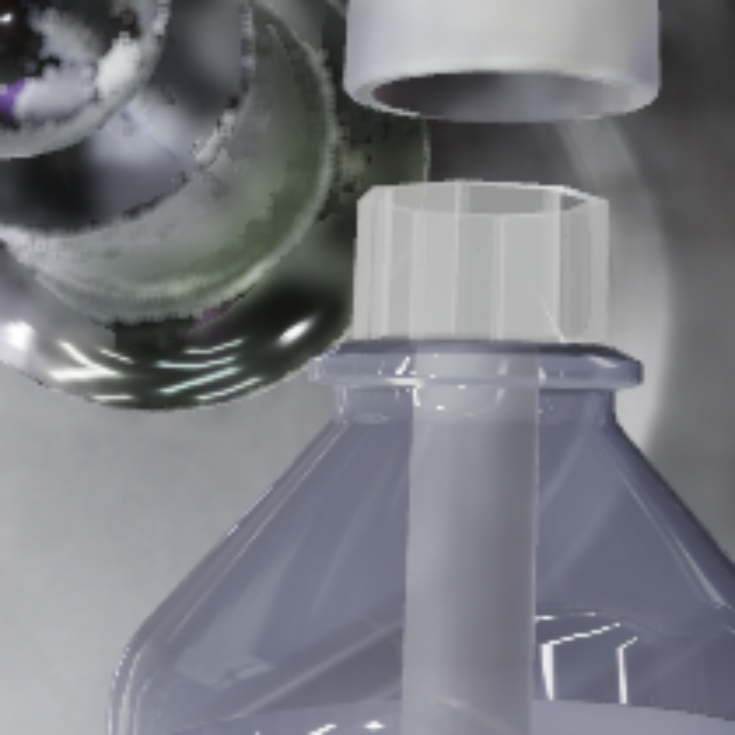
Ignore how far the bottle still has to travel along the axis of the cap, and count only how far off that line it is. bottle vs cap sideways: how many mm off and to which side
1.3 mm, left
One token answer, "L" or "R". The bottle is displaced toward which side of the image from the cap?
L
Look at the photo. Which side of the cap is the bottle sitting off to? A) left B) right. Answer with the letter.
A
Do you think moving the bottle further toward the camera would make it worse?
Yes
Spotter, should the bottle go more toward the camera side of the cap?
No
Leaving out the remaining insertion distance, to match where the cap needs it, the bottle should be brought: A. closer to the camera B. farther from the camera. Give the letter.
B
